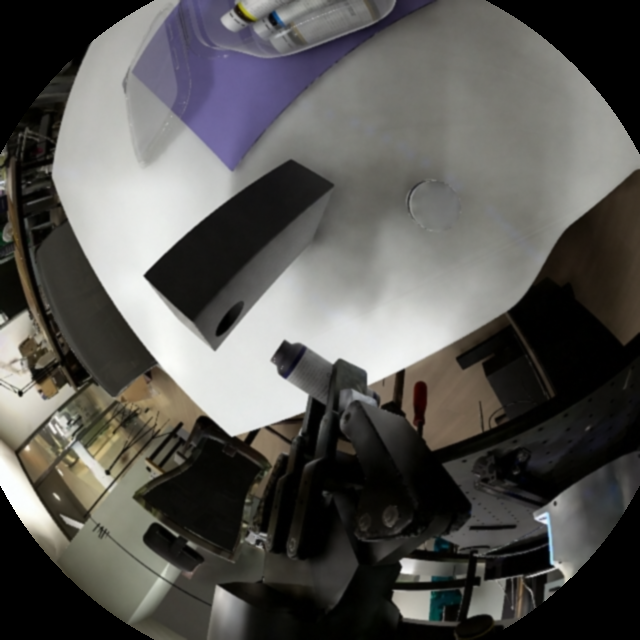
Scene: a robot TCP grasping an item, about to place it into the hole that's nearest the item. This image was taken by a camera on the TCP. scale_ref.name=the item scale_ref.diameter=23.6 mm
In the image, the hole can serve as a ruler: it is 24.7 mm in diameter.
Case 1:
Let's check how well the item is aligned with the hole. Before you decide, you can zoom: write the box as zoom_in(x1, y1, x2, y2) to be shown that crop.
zoom_in(170, 260, 340, 430)
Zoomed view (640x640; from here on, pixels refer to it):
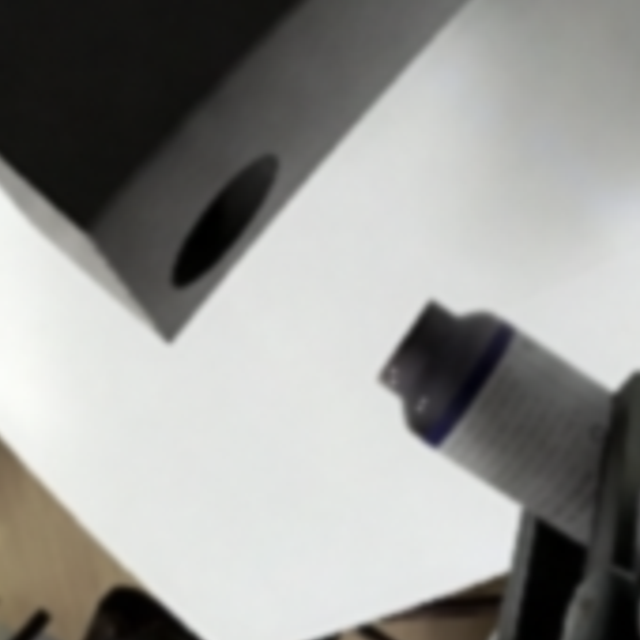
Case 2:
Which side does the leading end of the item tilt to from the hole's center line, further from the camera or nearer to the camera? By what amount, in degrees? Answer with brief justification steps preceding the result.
If it were straight, the item would be seen about 88° from end-on
It's seen about 89° from end-on
Its rear end leans 89 - 88 = 1° further from the camera, so its leading end points nearer to the camera
So: Nearer, 1 degree
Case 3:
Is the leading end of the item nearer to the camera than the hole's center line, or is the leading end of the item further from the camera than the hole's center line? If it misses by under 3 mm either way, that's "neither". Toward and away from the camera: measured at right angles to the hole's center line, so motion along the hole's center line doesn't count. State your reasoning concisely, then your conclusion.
Leading end at (403, 339), hole at (225, 222)
Gap along the axis ≈ 30.8 mm
Pushed straight in, it lands at (252, 223)
Its miss has a component of 22.0 px further from the camera
Scale that way ≈ 1.62 px/mm
Offset = 22.0 / 1.62 = 13.6 mm
So: Further
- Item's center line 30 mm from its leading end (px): (558, 443)
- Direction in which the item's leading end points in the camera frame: [-0.82, -0.57, -0.06]
